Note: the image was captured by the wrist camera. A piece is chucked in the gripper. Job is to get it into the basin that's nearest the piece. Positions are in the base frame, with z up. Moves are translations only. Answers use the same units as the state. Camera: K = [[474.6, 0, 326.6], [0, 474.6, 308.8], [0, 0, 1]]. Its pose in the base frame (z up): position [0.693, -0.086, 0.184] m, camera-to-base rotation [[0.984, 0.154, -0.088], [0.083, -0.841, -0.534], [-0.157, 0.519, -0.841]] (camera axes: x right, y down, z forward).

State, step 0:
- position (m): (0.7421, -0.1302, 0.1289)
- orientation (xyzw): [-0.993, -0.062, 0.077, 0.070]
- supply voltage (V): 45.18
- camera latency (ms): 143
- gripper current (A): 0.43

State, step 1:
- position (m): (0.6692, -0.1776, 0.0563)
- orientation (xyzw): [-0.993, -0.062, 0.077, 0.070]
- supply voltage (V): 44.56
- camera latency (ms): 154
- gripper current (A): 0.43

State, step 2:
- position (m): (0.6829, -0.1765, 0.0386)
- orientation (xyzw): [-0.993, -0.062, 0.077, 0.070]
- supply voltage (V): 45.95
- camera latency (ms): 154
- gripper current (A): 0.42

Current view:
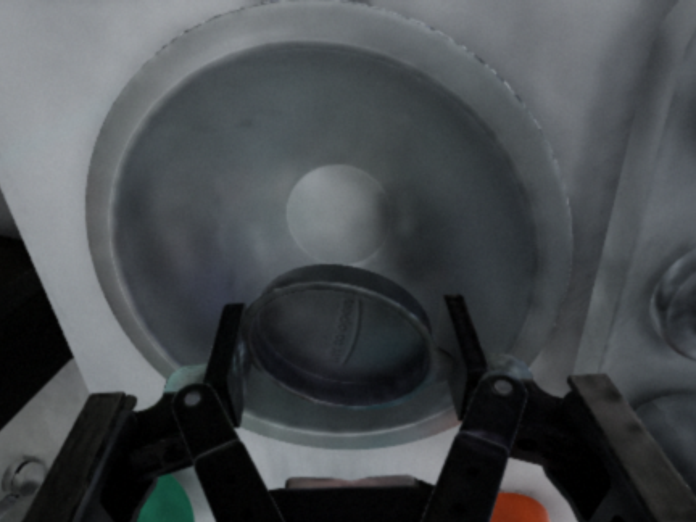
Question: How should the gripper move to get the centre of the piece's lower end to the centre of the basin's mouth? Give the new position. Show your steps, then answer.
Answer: Now at (0.6829, -0.1765, 0.0386)
Move by (-0.0126, 0.0114, -0.0090)
x: 0.6829 - 0.0126 = 0.6703
y: -0.1765 + 0.0114 = -0.1651
z: 0.0386 - 0.0090 = 0.0296
Answer: (0.6703, -0.1651, 0.0296)

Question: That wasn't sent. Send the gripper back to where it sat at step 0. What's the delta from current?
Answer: (0.0592, 0.0463, 0.0903)

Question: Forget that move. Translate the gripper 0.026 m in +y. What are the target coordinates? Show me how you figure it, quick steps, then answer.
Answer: Now at (0.6829, -0.1765, 0.0386)
Move by (0.0000, 0.0260, 0.0000)
x: 0.6829 + 0.0000 = 0.6829
y: -0.1765 + 0.0260 = -0.1505
z: 0.0386 + 0.0000 = 0.0386
Answer: (0.6829, -0.1505, 0.0386)
